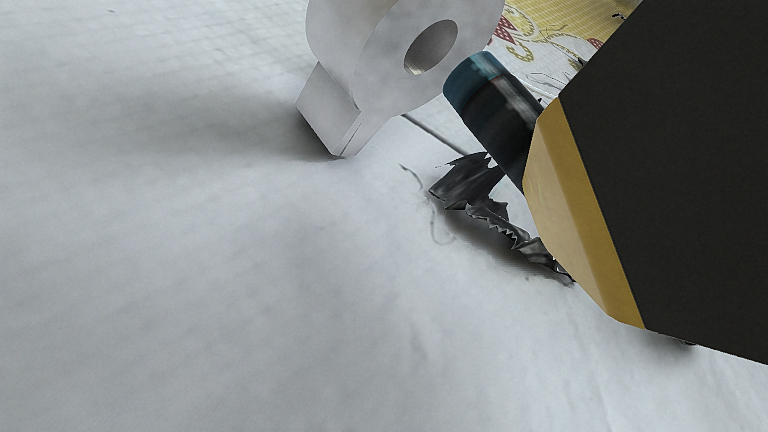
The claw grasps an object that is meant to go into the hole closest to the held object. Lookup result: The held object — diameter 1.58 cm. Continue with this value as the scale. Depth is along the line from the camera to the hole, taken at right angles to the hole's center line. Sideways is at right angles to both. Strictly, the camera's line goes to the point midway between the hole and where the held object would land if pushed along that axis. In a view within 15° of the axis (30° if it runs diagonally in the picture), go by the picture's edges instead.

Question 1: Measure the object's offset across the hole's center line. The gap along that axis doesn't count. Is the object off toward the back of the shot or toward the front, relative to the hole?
Toward the front

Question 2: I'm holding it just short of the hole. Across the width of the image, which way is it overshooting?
To the right.

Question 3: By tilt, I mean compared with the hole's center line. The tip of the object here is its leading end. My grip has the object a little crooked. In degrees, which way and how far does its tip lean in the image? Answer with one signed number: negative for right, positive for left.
-1.7°

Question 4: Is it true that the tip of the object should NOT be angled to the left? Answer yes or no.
no

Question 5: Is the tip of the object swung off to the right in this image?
Yes.
